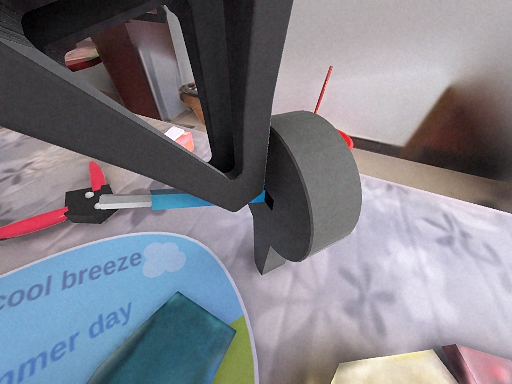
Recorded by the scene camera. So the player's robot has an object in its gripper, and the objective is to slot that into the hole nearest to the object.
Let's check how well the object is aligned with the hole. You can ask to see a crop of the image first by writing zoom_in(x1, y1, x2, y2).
zoom_in(140, 80, 350, 290)
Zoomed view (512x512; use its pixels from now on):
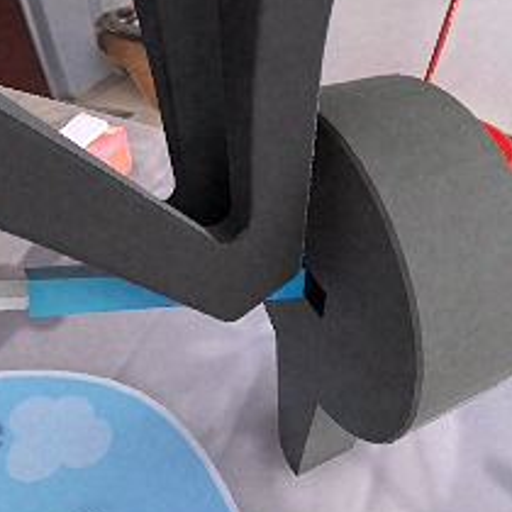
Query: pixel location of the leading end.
[283, 272]
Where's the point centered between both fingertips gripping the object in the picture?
[236, 282]
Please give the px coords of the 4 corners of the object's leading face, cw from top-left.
[266, 251], [305, 268], [303, 297], [265, 276]
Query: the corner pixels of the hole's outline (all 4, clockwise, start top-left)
[283, 236], [326, 293], [322, 321], [282, 264]
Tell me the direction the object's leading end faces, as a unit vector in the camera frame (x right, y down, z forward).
[0.86, -0.06, 0.50]
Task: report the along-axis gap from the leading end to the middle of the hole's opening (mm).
3.3
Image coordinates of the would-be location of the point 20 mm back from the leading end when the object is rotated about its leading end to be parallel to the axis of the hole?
[173, 310]
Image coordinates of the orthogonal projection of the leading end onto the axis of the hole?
[286, 283]
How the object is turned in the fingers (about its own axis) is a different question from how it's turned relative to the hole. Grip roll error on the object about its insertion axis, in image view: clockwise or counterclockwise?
counterclockwise
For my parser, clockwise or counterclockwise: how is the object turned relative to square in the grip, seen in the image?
counterclockwise
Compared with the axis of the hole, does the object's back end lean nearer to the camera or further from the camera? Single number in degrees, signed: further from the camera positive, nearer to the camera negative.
-12
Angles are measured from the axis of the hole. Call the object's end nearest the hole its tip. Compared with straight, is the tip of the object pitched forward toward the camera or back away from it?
The tip is pitched back away from the camera.
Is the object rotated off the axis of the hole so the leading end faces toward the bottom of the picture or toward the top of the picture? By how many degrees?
13° down
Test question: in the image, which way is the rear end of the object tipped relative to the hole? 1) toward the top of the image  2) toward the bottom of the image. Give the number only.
1
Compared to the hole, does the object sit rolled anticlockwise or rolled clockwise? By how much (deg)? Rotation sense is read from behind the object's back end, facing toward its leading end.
27° anticlockwise
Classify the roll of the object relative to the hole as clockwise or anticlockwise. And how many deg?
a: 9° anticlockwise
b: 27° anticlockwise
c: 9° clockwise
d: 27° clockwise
b
